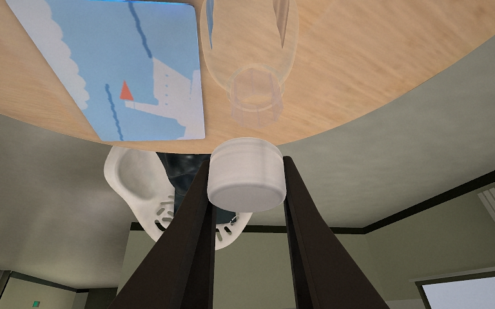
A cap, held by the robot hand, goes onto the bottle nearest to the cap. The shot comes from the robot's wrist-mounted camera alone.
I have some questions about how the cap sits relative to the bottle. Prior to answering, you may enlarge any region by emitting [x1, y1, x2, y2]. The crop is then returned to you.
[140, 60, 310, 230]
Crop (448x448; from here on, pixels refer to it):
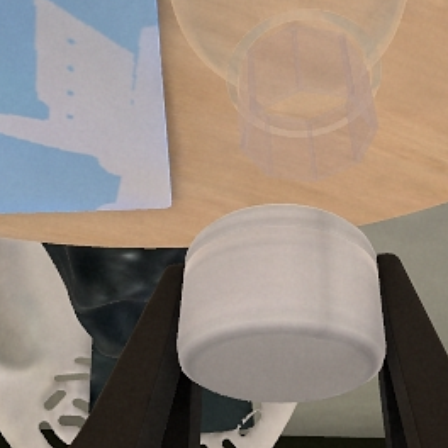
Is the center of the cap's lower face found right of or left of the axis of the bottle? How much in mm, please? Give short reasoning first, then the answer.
Leading end at (281, 253), bottle at (308, 138)
Gap along the axis ≈ 25.2 mm
Pushed straight on, it lands at (273, 145)
Its miss has a component of 35.3 px left
Scale that way ≈ 5.14 px/mm
Offset = 35.3 / 5.14 = 6.9 mm
Answer: left, 6.9 mm
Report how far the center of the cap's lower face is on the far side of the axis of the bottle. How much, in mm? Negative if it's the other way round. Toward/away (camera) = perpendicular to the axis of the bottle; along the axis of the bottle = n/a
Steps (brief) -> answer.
Leading end at (281, 253), bottle at (308, 138)
Gap along the axis ≈ 25.2 mm
Pushed straight on, it lands at (273, 145)
Its miss has a component of 3.8 px farther from the camera
Scale that way ≈ 3.54 px/mm
Offset = 3.8 / 3.54 = 1.1 mm
Answer: 1.1
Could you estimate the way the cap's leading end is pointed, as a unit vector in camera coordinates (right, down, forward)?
[0.00, -0.84, 0.55]
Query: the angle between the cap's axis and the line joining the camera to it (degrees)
57°
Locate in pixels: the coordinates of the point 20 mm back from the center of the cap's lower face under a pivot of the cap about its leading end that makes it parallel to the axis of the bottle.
(288, 361)
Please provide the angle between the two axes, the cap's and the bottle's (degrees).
3°
